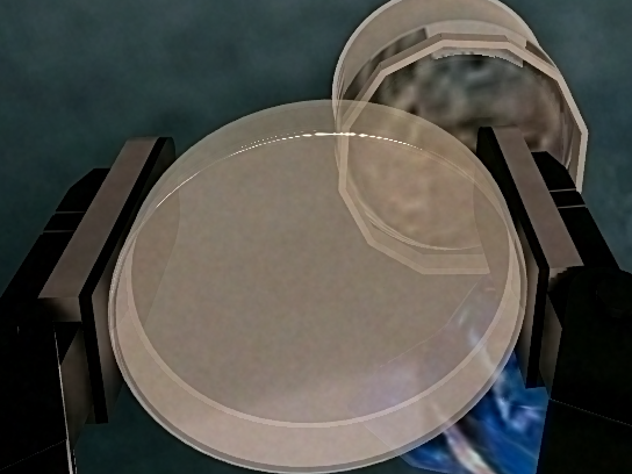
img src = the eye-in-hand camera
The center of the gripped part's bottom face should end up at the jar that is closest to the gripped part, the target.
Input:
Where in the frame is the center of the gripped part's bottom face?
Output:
(326, 274)
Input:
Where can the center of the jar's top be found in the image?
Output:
(465, 160)
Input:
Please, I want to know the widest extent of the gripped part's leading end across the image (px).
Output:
393 px
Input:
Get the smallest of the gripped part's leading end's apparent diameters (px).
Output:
325 px
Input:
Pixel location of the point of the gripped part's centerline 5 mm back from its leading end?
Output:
(325, 299)
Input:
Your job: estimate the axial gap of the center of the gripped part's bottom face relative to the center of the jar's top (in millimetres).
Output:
33 mm
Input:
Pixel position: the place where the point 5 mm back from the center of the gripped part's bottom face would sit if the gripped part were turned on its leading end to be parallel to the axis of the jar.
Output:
(325, 297)
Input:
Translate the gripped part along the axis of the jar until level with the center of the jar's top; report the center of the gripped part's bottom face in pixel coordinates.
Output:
(331, 166)
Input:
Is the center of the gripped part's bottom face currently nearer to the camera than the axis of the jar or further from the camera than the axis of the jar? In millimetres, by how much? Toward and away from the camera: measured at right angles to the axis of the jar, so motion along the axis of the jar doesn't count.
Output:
nearer, 4 mm
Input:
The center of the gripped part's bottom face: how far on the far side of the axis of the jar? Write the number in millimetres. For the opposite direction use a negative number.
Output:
-4
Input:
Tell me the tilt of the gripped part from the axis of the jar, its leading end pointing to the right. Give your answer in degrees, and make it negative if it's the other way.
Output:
1
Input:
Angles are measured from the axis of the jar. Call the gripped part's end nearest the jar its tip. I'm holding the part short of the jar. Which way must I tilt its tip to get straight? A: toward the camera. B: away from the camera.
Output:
B
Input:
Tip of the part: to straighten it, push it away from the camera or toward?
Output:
Away
